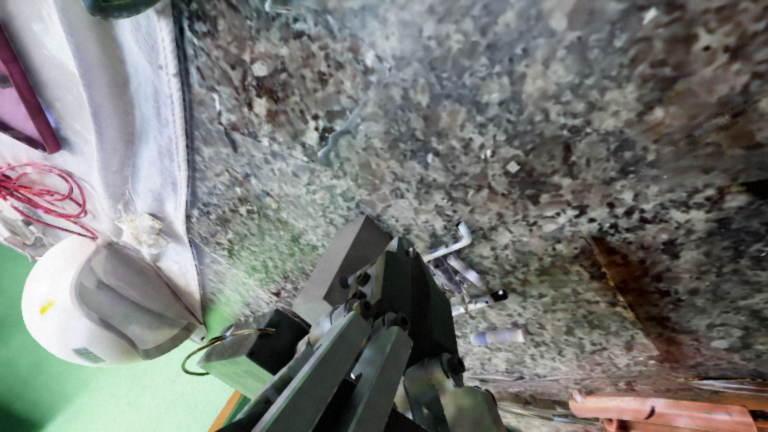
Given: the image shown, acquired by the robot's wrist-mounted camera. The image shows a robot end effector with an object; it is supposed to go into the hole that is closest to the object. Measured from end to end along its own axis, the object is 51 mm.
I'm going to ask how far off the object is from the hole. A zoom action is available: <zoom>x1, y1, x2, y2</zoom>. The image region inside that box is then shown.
<zoom>280, 230, 380, 330</zoom>
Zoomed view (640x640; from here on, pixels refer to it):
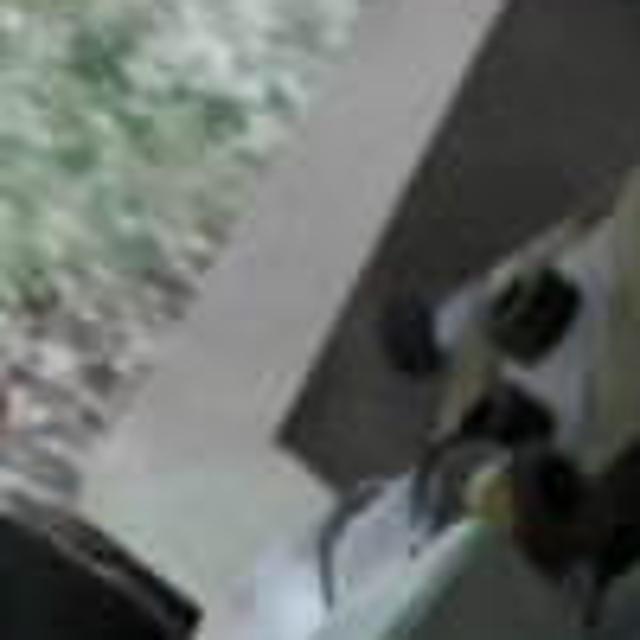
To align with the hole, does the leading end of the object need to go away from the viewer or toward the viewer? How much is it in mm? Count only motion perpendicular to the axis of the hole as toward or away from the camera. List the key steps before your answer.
Leading end at (462, 336), hole at (415, 335)
Gap along the axis ≈ 3.5 mm
Pushed straight in, it lands at (438, 344)
Its miss has a component of 18.9 px away from the viewer
Scale that way ≈ 8.11 px/mm
Offset = 18.9 / 8.11 = 2.3 mm
=> 2.3 mm toward
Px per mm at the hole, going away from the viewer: 8.2
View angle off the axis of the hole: 42°
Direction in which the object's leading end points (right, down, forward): [-0.63, 0.51, 0.58]
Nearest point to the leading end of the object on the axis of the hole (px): (440, 327)
